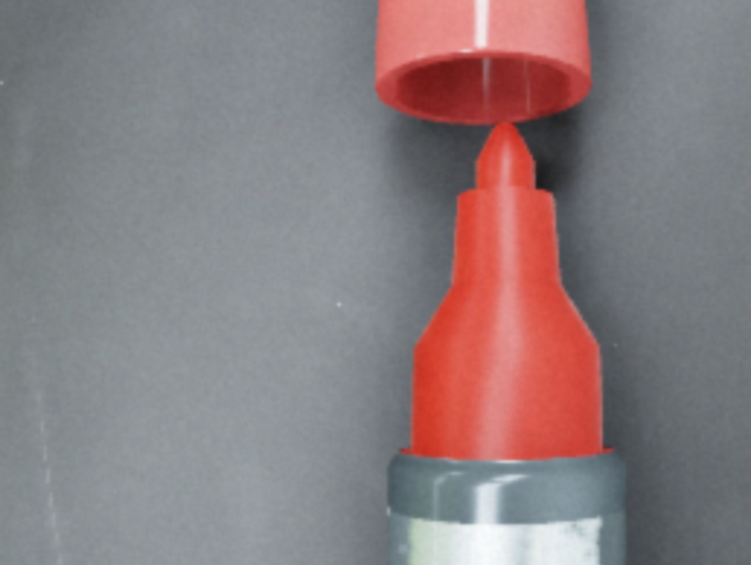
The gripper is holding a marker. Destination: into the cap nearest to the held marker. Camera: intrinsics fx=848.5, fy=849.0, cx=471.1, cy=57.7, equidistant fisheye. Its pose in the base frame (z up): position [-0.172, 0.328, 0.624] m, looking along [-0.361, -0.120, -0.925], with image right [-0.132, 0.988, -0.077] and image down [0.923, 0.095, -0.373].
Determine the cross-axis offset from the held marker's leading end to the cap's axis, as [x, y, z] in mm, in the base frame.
[0.2, -1.7, -0.2]

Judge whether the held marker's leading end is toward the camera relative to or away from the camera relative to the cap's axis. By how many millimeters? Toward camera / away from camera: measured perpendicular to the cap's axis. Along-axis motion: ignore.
0.2 mm toward

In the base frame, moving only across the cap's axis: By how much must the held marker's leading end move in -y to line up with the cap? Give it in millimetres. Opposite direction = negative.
1.7

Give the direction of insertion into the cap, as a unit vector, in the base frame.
[-0.99, -0.14, 0.00]

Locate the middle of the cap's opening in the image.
(483, 92)

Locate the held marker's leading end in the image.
(504, 122)

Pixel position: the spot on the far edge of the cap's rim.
(485, 120)

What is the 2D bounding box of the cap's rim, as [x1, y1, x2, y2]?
[391, 58, 574, 120]

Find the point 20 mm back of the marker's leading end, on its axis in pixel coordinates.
(506, 371)

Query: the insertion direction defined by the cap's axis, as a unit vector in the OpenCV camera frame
[-0.01, -0.93, 0.37]

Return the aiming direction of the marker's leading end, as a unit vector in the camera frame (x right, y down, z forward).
[0.00, -0.93, 0.38]

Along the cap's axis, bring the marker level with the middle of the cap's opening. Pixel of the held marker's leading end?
(504, 91)
